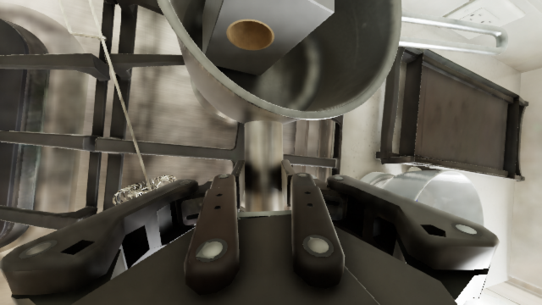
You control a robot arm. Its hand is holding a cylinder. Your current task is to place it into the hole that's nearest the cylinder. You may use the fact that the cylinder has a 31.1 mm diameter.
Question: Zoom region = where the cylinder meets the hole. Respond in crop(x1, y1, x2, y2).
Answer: crop(90, 0, 390, 300)
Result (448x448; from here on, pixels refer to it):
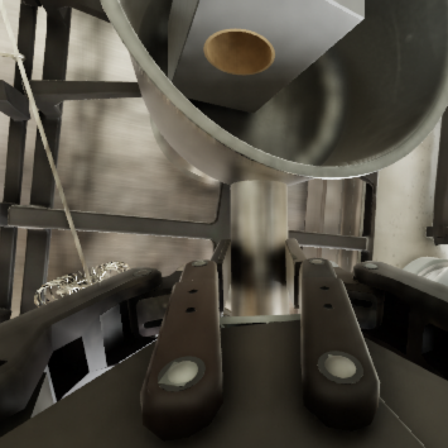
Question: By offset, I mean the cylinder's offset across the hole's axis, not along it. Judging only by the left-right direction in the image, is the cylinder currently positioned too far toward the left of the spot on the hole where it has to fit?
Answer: No
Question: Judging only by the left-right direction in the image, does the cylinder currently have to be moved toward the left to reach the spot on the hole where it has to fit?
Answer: Yes
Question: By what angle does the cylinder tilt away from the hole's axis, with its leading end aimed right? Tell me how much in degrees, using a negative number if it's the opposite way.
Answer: -1
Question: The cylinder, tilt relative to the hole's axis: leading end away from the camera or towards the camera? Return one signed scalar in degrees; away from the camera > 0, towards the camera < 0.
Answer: 3
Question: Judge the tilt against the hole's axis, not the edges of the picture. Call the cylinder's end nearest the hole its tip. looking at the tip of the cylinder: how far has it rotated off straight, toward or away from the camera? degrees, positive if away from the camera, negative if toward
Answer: +3°
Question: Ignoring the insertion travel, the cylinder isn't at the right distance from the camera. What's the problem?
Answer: It's too far from the camera.
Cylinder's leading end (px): (258, 186)
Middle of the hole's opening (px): (239, 55)
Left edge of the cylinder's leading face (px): (230, 186)
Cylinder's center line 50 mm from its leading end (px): (260, 277)
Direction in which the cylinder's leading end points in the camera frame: [-0.01, -1.00, 0.04]
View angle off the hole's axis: 57°
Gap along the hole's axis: 65.4 mm
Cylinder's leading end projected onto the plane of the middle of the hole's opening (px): (259, 66)
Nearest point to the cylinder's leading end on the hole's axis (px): (239, 183)
